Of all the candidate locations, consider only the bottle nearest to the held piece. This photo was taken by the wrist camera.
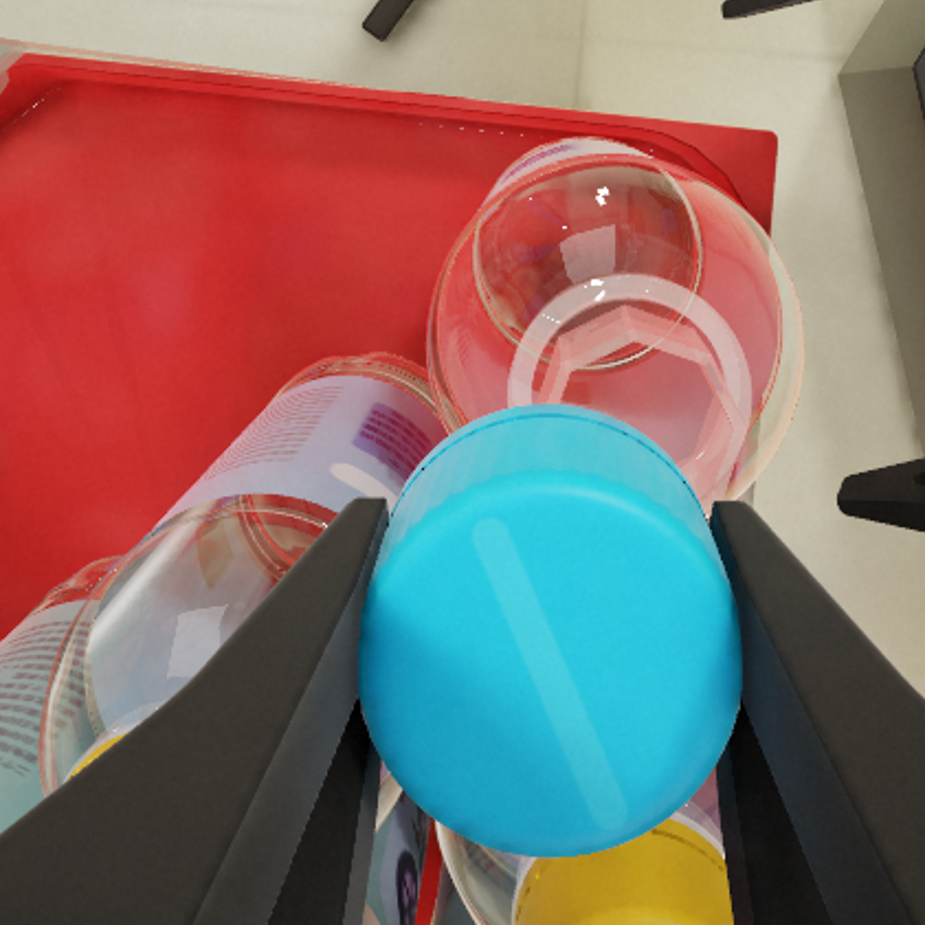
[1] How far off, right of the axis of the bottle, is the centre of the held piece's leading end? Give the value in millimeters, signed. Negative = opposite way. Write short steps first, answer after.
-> Leading end at (547, 569), bottle at (640, 434)
Gap along the axis ≈ 31.7 mm
Pushed straight on, it lands at (546, 467)
Its miss has a component of 97.2 px left
Scale that way ≈ 8.74 px/mm
Offset = 97.2 / 8.74 = 11.1 mm
Answer: -11.1

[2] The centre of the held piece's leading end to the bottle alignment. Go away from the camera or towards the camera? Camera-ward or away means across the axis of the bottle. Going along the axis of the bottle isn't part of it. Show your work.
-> Leading end at (547, 569), bottle at (640, 434)
Gap along the axis ≈ 31.7 mm
Pushed straight on, it lands at (546, 467)
Its miss has a component of 19.5 px away from the camera
Scale that way ≈ 8.71 px/mm
Offset = 19.5 / 8.71 = 2.2 mm
Answer: Towards

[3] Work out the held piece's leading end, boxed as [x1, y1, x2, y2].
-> [381, 404, 713, 733]

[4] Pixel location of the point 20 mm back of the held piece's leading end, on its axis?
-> (550, 671)
